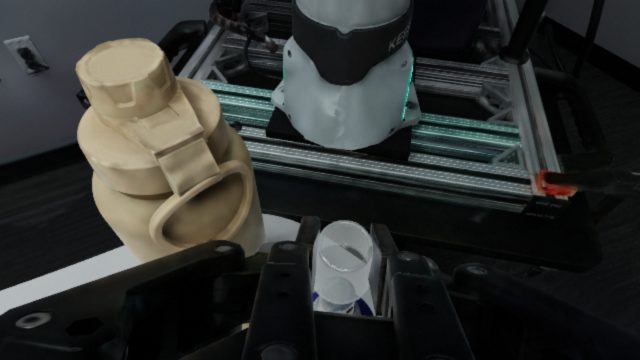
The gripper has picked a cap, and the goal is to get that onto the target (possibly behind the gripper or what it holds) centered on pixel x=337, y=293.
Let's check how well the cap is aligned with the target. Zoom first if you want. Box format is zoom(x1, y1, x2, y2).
zoom(260, 200, 390, 330)
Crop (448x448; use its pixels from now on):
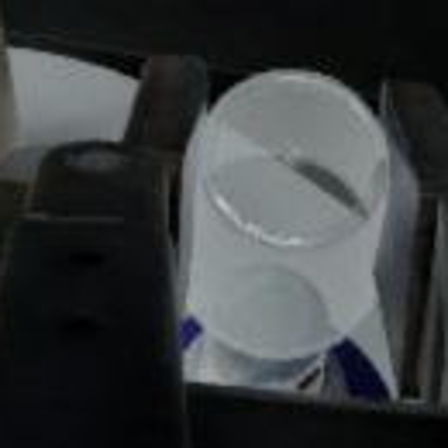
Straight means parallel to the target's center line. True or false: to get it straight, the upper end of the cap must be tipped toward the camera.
False
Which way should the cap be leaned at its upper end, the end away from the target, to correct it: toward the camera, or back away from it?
Back away from it
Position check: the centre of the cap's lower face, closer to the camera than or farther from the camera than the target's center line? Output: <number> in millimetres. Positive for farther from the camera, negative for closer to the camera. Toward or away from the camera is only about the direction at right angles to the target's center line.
2
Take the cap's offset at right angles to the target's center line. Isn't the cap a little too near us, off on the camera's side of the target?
No
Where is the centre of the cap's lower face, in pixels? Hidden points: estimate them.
(277, 251)
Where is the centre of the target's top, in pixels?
(267, 321)
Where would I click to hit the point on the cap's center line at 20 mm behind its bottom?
(286, 197)
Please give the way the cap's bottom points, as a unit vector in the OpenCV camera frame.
[-0.01, 0.52, 0.85]
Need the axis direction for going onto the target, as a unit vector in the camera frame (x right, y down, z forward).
[-0.01, 0.63, 0.78]
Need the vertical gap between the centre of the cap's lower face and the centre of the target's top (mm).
18
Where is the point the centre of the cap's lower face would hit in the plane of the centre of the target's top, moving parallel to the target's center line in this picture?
(270, 308)
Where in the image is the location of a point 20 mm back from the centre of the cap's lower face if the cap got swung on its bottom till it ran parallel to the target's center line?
(286, 176)
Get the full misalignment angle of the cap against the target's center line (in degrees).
7
